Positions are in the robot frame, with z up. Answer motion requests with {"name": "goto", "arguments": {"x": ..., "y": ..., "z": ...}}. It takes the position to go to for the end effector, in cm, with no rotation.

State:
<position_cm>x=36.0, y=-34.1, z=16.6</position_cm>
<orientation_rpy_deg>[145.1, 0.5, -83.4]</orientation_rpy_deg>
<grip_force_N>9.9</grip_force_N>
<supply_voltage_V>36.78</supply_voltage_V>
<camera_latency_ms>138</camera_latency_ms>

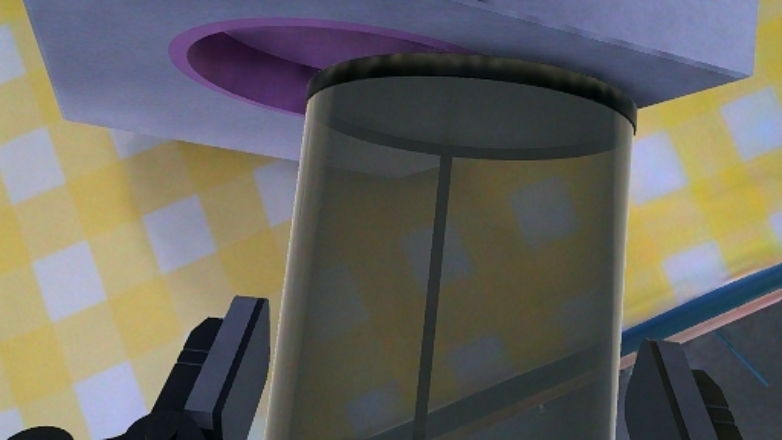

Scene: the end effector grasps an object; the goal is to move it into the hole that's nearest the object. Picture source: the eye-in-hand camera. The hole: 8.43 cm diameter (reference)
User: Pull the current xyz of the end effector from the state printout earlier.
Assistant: x=36.0, y=-34.1, z=16.6

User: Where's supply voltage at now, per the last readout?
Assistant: 36.78 V
